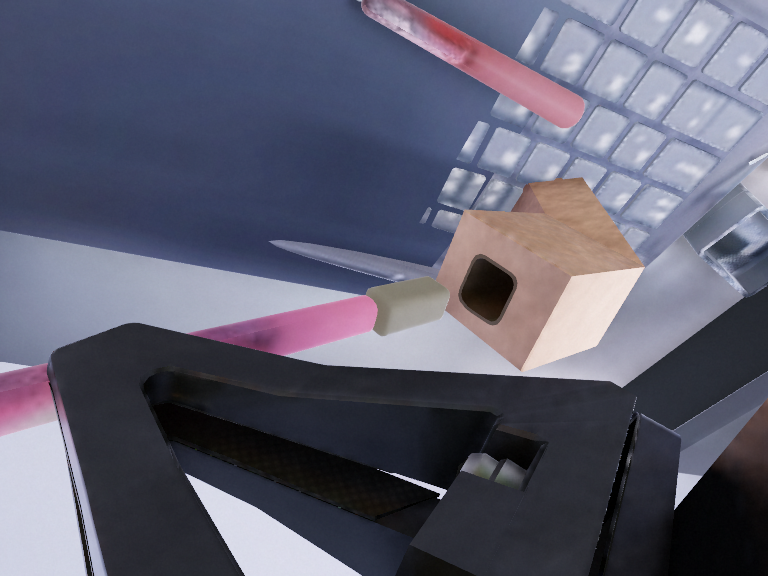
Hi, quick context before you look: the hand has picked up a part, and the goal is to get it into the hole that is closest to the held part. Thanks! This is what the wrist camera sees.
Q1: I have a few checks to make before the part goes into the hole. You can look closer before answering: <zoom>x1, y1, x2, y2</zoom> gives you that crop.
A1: <zoom>260, 150, 550, 440</zoom>
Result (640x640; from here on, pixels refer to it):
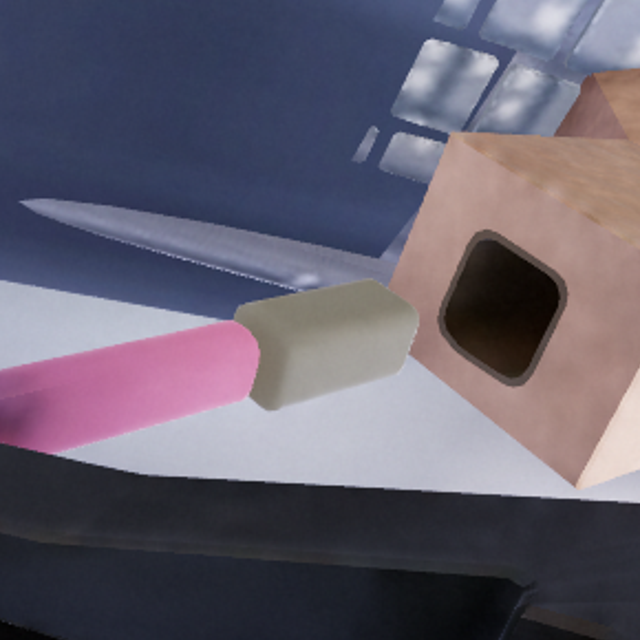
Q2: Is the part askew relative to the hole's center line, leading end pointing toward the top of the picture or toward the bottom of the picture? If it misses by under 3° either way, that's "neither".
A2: Up
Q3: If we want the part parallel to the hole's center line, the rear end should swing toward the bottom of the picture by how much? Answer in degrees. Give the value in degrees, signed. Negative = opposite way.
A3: -4.6
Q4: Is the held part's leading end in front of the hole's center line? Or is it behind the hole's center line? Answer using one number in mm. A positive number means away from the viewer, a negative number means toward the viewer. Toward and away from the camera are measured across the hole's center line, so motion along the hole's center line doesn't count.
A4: 3.2
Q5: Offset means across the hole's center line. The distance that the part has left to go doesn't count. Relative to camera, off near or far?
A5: Far
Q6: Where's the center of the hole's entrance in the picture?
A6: [498, 309]
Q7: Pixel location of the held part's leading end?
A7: [385, 325]
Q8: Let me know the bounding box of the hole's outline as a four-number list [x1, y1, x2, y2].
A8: [436, 229, 567, 390]
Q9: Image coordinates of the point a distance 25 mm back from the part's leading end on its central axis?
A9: [236, 364]
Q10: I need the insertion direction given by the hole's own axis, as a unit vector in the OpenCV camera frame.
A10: [0.73, -0.08, 0.68]
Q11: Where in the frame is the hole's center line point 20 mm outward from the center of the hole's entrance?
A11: [401, 322]
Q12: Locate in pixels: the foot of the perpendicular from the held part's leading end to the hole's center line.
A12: [404, 322]
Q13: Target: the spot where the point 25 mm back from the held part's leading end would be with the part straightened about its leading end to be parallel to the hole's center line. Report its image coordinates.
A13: [233, 346]
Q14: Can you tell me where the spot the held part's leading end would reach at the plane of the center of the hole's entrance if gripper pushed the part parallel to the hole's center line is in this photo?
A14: [479, 313]
